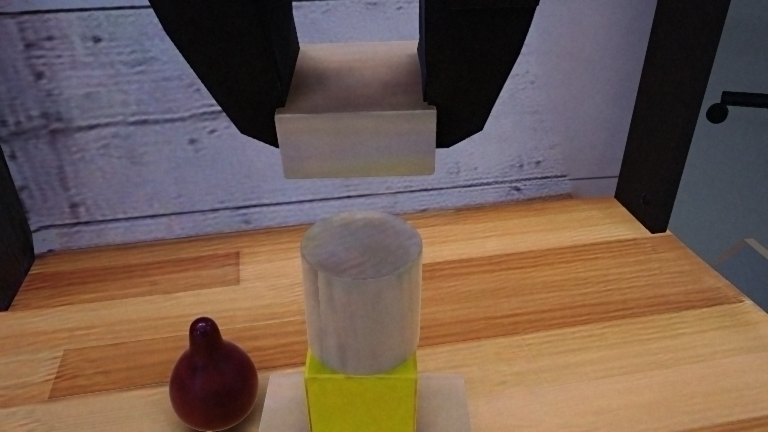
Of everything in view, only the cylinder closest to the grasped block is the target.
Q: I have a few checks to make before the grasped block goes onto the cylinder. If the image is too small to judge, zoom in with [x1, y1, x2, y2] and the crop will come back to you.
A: [200, 22, 610, 432]
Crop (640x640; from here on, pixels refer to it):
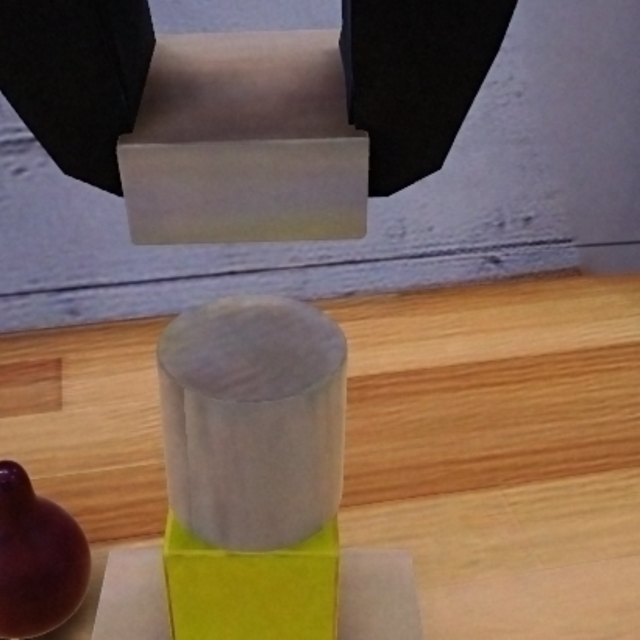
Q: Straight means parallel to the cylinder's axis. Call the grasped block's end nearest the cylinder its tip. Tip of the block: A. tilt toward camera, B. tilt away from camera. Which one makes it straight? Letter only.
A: A
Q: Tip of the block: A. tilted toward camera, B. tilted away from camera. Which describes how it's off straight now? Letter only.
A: B
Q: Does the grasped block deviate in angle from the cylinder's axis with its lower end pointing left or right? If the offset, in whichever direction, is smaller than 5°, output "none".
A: none
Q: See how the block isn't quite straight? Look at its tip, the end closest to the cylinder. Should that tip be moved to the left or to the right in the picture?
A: Left
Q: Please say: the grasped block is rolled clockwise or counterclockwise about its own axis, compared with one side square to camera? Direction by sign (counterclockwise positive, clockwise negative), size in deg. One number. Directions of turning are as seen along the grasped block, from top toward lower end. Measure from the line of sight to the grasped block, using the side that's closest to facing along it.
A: -3
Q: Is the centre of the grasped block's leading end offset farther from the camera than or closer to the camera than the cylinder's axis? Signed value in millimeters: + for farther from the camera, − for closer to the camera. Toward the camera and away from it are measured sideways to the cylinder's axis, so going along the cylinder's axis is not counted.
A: -2.0
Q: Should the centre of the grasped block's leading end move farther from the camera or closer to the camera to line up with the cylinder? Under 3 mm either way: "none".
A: none
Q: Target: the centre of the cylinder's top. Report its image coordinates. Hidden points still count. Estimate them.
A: [251, 342]
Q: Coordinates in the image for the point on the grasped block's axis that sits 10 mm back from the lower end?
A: [247, 114]
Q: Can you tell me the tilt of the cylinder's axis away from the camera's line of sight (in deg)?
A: 56
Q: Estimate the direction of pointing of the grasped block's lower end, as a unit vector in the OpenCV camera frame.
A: [0.03, 0.77, 0.64]
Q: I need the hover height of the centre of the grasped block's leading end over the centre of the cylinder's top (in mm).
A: 27.9
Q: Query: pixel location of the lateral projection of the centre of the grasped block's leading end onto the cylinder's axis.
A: [248, 173]
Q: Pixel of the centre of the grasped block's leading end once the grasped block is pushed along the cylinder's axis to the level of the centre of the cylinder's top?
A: [255, 349]
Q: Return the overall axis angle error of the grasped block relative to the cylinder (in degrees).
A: 9
